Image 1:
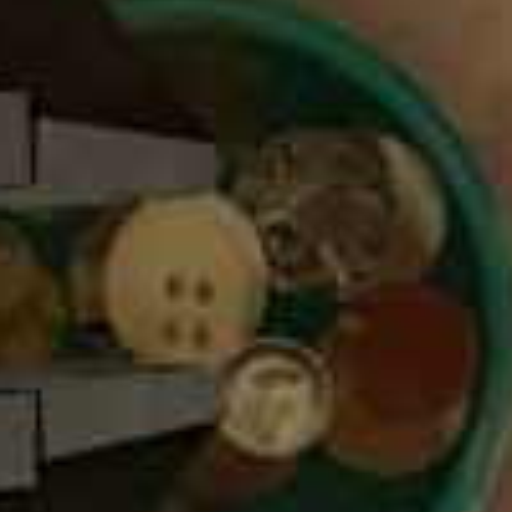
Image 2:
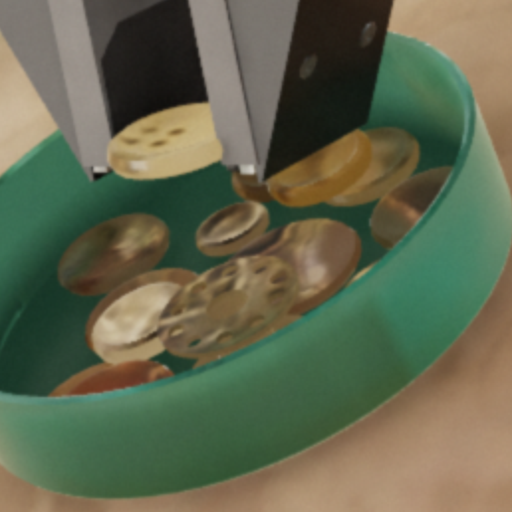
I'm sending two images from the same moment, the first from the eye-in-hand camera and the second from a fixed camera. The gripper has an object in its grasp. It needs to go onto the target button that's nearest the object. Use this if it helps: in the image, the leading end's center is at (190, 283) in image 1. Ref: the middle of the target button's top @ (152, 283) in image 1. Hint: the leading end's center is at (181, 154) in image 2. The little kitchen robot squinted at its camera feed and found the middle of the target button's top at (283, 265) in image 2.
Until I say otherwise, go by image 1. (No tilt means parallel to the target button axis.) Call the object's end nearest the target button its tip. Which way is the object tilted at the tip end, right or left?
Right
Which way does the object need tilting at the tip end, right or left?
Left
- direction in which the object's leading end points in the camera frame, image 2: [0.24, 0.90, 0.36]
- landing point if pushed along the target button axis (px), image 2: (255, 306)
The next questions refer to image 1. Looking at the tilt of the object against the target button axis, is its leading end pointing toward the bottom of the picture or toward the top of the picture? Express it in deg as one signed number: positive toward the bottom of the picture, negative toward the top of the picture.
1
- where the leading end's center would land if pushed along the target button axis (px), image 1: (220, 279)
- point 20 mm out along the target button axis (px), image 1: (123, 287)
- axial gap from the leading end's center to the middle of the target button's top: 27.0 mm
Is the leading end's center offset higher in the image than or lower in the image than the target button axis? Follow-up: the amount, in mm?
higher, 0.4 mm
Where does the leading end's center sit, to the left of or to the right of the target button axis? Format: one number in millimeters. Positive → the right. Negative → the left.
9.1
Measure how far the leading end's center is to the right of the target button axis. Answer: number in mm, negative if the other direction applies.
9.1
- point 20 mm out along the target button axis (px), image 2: (229, 154)
